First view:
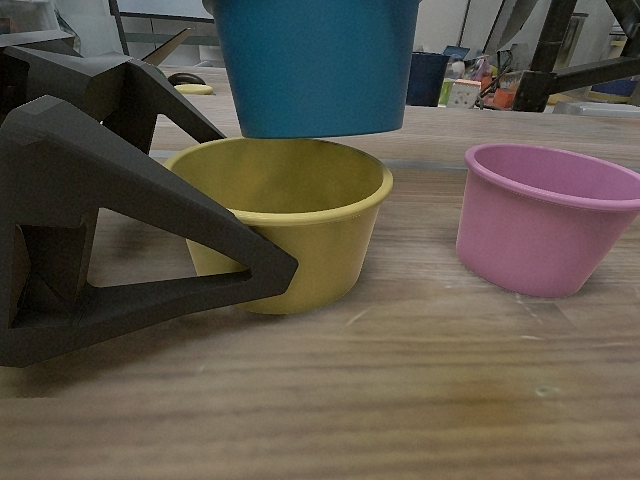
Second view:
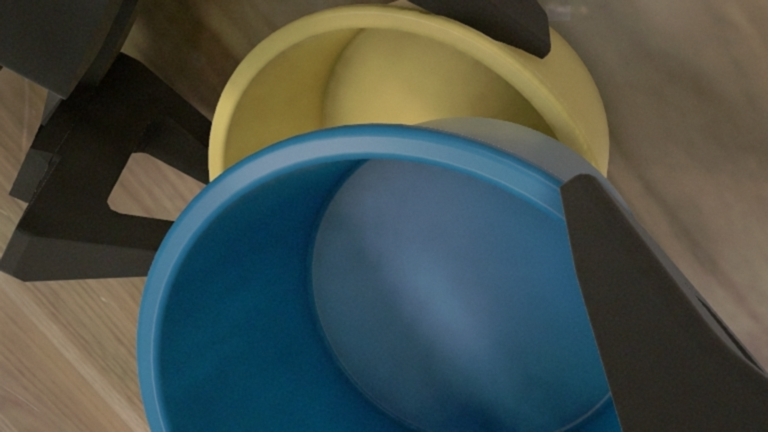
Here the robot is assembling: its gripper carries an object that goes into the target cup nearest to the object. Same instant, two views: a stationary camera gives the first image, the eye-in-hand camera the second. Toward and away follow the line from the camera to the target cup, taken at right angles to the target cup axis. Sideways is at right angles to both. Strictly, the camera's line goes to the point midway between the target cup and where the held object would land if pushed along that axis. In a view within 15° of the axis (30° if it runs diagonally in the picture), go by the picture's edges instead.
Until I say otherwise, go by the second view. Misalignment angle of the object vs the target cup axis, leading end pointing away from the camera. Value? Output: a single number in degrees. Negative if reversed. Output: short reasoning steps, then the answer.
If it were straight, the object would be seen about 39° from end-on
It's seen about 26° from end-on
Its rear end leans 39 - 26 = 13° towards the camera, so its leading end points away from the camera
Answer: +13

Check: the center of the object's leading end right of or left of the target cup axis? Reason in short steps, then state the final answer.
Leading end at x=471, y=287, target cup at x=389, y=223
Gap along the axis ≈ 10.7 mm
Pushed straight in, it lands at x=487, y=258
Its miss has a component of 100.7 px right
Scale that way ≈ 4.85 px/mm
Offset = 100.7 / 4.85 = 20.8 mm
Answer: right
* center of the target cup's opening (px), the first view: x=279, y=165
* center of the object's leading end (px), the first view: x=321, y=131
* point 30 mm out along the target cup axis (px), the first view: x=279, y=85
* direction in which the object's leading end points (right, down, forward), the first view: [0.05, 0.93, 0.35]
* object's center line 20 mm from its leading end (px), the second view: x=445, y=333
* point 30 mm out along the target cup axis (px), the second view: x=324, y=304
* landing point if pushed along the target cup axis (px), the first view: x=320, y=156
